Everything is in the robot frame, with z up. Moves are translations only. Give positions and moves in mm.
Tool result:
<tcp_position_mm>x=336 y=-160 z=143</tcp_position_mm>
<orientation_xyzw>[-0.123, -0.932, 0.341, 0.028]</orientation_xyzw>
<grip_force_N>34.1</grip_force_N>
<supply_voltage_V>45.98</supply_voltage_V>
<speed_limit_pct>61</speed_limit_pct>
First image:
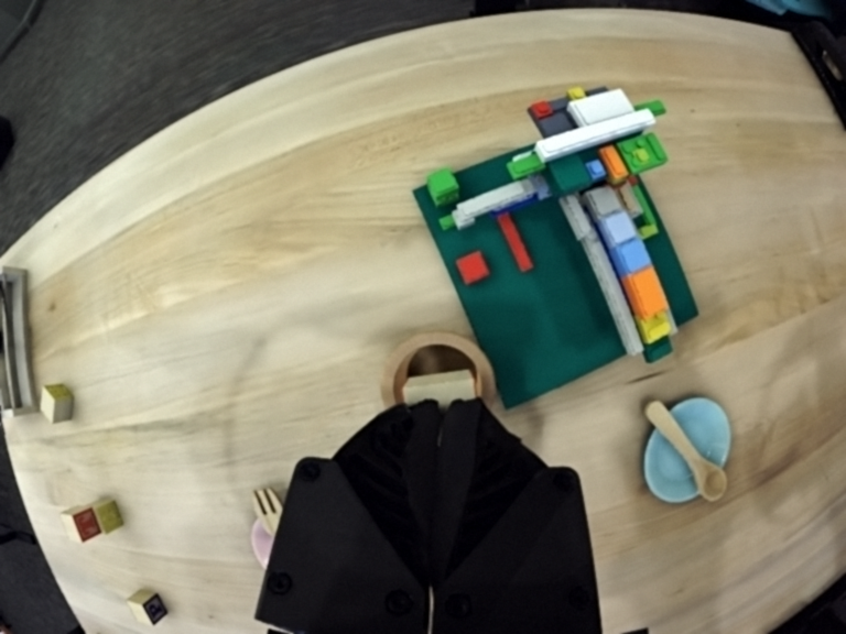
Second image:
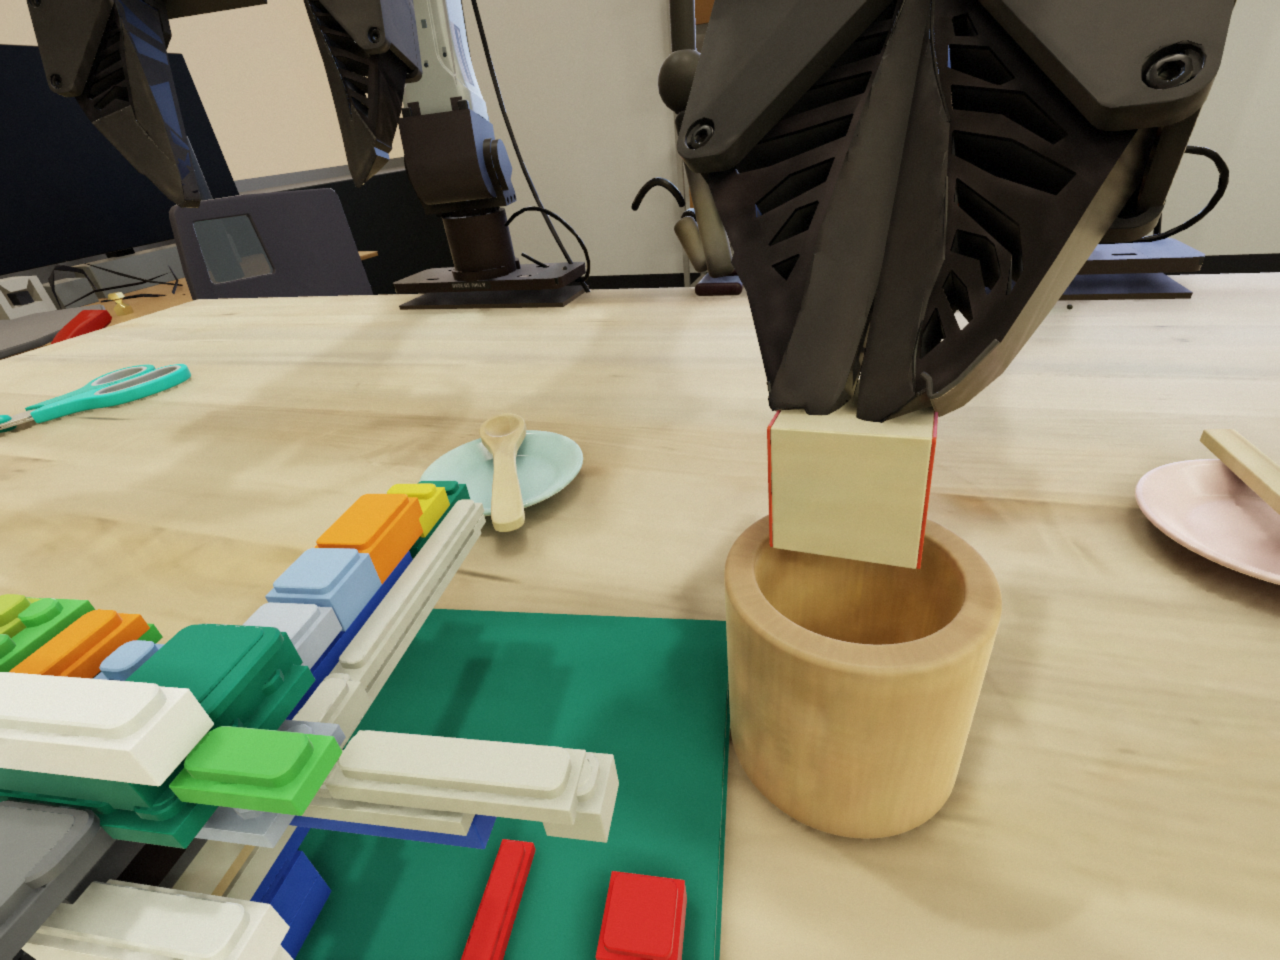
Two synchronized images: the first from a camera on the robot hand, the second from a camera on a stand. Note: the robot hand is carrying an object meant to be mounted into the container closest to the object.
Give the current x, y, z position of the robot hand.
x=336 y=-160 z=143
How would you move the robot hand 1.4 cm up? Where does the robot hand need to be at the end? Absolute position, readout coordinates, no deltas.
x=336 y=-160 z=157
